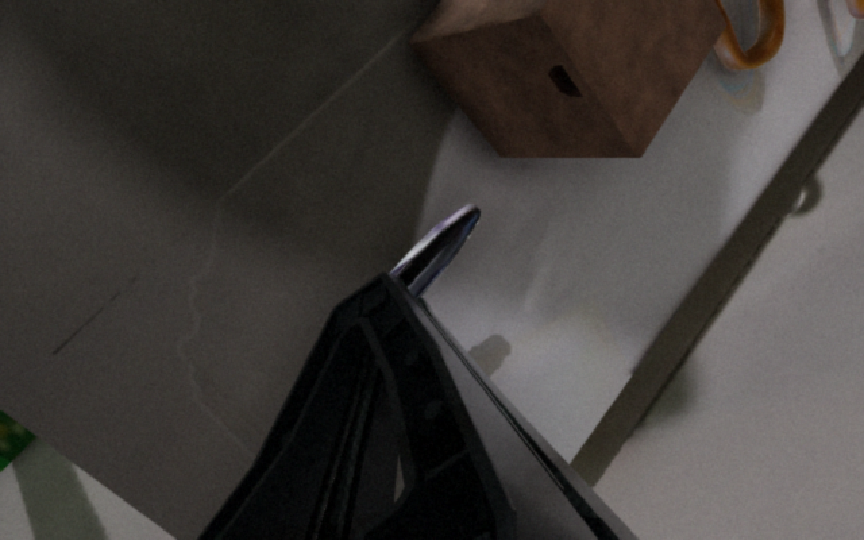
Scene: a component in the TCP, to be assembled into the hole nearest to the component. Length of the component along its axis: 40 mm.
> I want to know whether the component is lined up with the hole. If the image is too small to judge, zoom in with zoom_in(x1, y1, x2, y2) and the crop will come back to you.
zoom_in(340, 0, 700, 360)
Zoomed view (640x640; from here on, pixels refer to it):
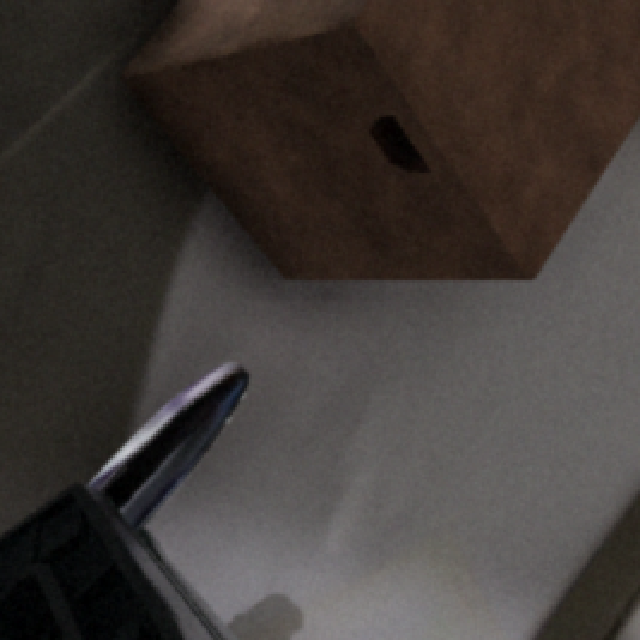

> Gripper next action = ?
Swing the component's tail end 7° right and 12° closer to the camera, pivoting on its leading end. Shift the component 1.9 mm farther from the camera. Then guide it straight in.

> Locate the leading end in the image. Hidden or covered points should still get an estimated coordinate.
(237, 365)

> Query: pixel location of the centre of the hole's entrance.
(396, 146)

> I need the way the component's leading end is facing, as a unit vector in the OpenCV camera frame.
[0.67, -0.74, 0.06]

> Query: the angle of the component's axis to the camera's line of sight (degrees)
81

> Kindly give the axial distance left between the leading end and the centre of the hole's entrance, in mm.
33.6

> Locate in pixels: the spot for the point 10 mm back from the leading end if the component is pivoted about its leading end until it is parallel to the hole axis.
(185, 439)

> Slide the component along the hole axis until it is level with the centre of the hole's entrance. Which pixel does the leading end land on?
(400, 137)
